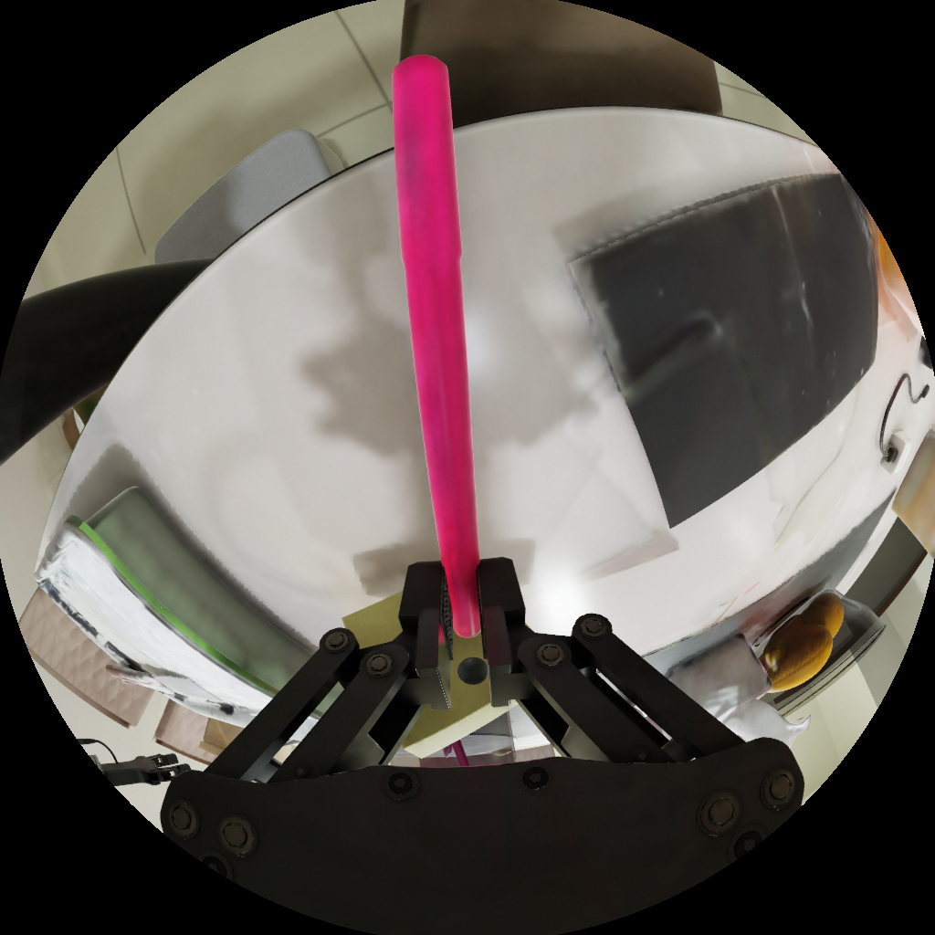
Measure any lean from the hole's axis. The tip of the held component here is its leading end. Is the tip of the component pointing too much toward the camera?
Yes
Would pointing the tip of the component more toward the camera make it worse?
Yes
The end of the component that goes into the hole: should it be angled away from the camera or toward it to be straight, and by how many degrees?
Away from the camera, 5°
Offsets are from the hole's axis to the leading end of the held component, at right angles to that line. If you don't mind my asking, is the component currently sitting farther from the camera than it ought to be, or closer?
farther
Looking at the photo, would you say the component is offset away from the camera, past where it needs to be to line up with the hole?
Yes
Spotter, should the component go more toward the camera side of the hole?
Yes
